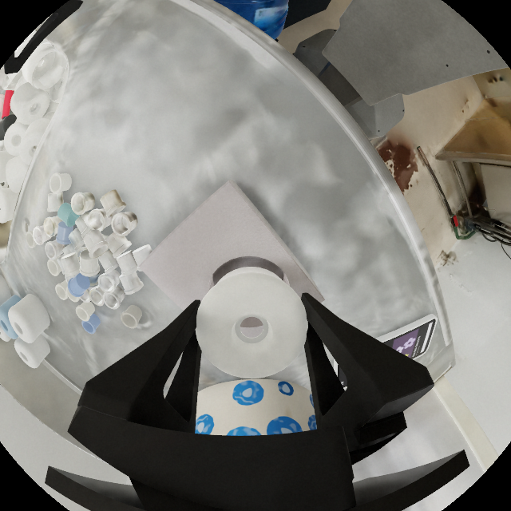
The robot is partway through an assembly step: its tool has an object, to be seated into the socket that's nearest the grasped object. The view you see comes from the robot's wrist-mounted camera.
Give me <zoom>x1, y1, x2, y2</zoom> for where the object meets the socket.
<zoom>160, 200, 380, 420</zoom>
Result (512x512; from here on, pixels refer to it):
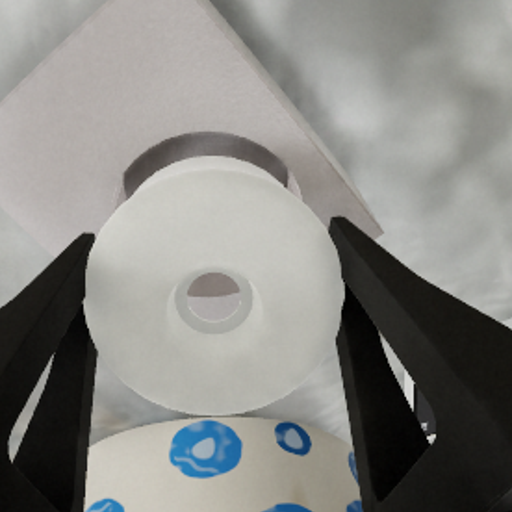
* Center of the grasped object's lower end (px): (211, 253)
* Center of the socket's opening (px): (207, 222)
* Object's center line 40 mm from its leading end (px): (214, 300)
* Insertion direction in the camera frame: [-0.04, -0.35, 0.94]
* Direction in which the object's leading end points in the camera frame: [-0.03, -0.02, 1.00]
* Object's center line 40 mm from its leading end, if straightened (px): (216, 349)
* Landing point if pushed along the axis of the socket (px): (211, 235)
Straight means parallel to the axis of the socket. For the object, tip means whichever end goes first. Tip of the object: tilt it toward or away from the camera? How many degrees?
Toward, 19.2°
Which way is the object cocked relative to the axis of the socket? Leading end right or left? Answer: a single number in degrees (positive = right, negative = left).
0.2
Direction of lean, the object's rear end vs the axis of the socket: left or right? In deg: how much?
Left, 0.2°
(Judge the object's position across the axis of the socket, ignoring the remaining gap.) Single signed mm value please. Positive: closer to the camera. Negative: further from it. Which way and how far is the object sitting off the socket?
-5
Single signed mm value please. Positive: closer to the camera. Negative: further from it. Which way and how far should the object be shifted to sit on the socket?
5
